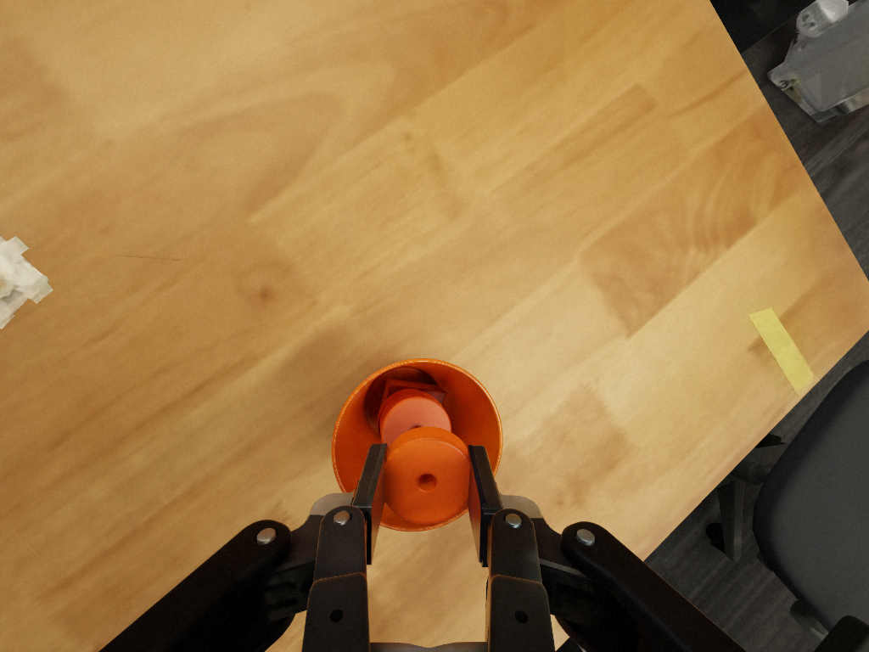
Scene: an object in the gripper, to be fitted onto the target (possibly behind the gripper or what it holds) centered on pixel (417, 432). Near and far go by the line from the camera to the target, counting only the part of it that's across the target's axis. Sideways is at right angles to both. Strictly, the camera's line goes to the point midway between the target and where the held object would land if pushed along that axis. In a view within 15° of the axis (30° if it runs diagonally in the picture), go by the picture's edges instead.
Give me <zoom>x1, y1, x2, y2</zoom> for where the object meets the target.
<zoom>330, 360, 530, 560</zoom>
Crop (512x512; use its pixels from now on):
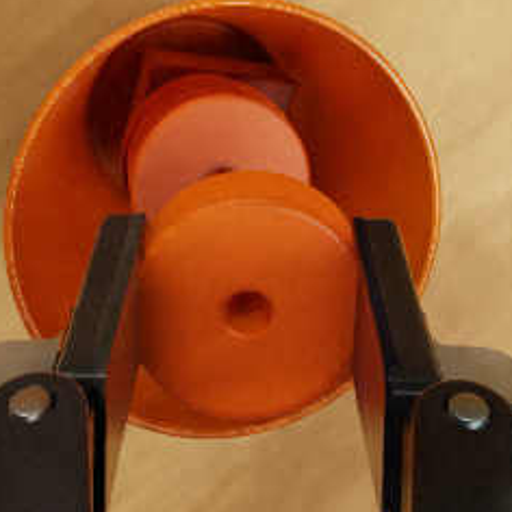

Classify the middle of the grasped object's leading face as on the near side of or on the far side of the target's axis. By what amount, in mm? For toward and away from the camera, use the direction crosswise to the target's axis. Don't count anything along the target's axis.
3.2 mm to the far side

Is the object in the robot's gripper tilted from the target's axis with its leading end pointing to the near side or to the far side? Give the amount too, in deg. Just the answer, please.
6 degrees to the near side

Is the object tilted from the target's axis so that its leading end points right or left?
Right

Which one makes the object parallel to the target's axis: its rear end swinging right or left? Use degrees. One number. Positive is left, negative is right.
-13

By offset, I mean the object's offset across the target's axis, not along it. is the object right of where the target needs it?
no

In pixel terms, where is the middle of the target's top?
[222, 186]

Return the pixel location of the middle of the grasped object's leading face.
[249, 275]

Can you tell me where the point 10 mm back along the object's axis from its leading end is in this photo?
[249, 313]

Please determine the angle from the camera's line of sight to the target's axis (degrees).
19

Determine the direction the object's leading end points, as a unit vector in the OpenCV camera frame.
[-0.02, -0.18, 0.98]

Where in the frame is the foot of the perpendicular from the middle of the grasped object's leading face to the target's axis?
[251, 252]

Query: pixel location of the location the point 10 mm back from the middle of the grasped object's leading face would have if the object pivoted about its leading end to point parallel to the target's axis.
[260, 302]

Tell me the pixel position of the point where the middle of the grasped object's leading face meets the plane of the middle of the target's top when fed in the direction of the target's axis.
[220, 205]
